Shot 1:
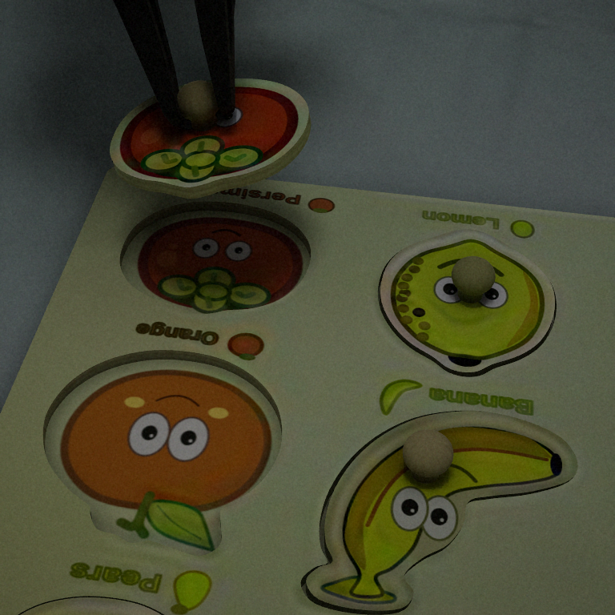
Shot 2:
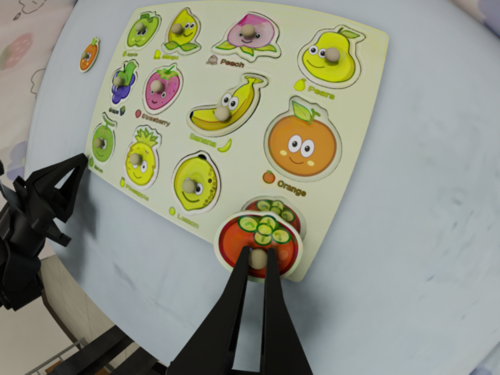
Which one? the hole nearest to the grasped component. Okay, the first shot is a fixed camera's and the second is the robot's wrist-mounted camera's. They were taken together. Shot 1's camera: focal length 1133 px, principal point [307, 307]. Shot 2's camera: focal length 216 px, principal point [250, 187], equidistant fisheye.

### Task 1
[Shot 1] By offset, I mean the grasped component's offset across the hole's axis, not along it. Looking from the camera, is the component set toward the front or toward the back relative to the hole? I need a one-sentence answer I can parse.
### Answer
It is set toward the back.

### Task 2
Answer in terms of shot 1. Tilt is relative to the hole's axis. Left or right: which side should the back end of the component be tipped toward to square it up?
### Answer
Right
